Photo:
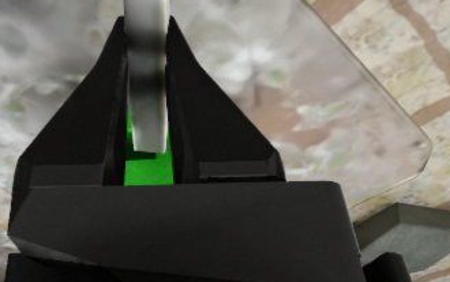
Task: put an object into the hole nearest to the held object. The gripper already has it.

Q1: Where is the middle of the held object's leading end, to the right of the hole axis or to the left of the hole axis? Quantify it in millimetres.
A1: 5.8 mm right
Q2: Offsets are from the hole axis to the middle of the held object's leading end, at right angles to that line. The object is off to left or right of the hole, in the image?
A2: Right
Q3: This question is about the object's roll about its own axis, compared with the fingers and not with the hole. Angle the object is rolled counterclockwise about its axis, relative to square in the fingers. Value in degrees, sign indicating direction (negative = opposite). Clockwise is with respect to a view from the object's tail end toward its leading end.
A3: -8
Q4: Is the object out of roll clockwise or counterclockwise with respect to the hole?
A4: Clockwise
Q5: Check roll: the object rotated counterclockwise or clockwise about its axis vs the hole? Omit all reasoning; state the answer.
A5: Clockwise
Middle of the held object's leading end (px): (151, 138)
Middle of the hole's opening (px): (139, 143)
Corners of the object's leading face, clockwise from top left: (137, 123), (168, 126), (165, 154), (133, 151)
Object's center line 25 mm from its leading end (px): (150, 110)
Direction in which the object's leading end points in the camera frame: [0.01, 0.62, 0.79]
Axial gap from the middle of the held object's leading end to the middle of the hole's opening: 4.7 mm
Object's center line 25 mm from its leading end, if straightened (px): (150, 111)
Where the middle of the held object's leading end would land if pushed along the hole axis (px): (151, 143)
